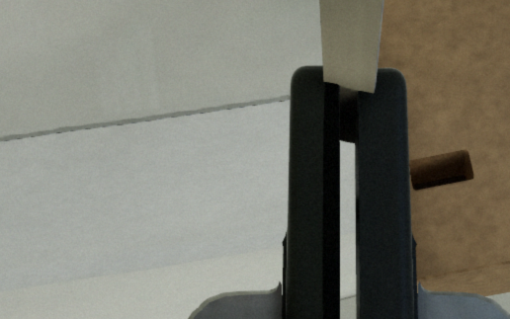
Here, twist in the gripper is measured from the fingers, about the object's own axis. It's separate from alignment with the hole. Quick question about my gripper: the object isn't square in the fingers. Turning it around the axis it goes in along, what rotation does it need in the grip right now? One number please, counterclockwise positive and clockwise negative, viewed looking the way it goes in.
12°
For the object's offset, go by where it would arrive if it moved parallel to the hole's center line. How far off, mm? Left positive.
14 mm
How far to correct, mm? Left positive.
-14 mm
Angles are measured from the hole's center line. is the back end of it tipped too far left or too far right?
right
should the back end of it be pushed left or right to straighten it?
left
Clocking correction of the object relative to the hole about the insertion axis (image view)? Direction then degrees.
CCW 22 deg
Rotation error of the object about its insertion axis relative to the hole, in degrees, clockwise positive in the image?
+22
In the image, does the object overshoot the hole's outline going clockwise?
Yes.
